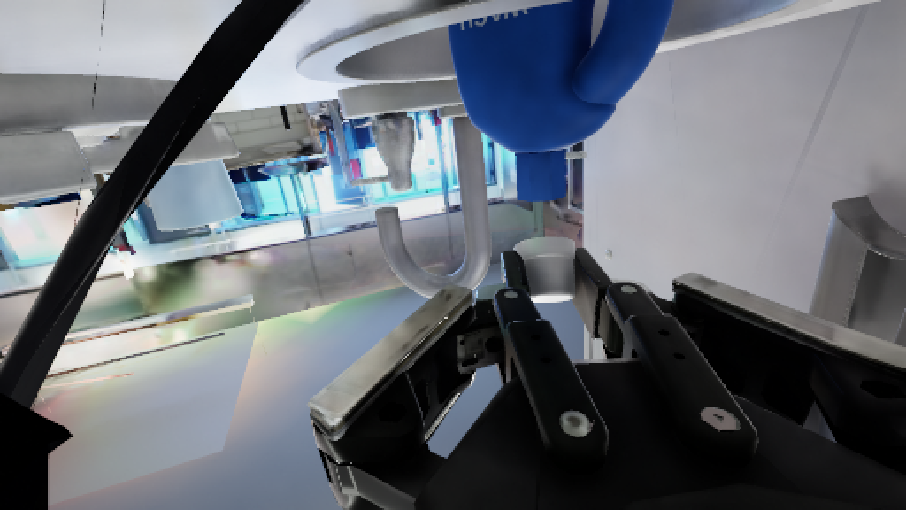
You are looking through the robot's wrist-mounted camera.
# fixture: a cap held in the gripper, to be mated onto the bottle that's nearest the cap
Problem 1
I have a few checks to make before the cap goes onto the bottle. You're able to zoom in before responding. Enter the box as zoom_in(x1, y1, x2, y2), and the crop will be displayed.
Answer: zoom_in(460, 140, 640, 320)
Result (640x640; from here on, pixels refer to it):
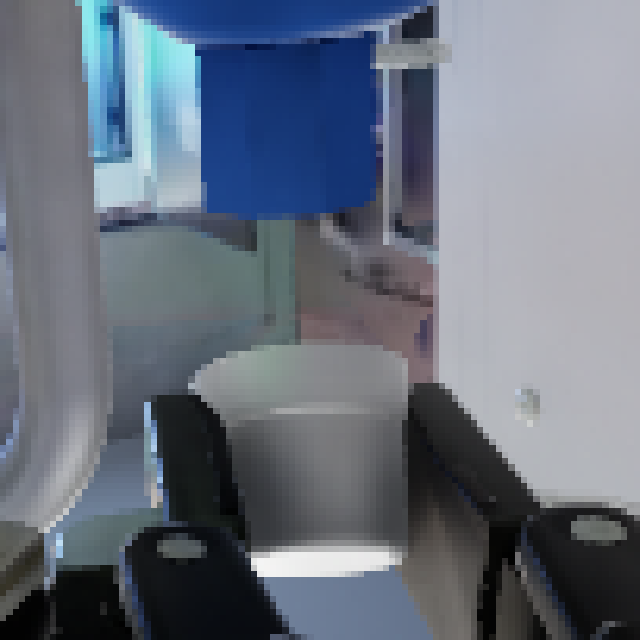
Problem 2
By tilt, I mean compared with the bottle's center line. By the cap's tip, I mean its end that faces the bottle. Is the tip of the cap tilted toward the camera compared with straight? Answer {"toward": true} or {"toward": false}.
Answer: {"toward": false}
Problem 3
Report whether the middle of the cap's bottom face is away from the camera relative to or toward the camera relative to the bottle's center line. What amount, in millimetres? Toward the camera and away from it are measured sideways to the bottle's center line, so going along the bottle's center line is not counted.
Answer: Unclear from this view: probably between 8 mm toward and 6 mm away. A closer look or another angle would help.
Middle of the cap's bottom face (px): [296, 374]
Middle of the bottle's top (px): [288, 198]
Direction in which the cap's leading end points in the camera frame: [-0.02, -0.96, 0.27]
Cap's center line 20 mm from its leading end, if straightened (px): [302, 525]
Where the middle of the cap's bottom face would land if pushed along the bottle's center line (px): [290, 197]
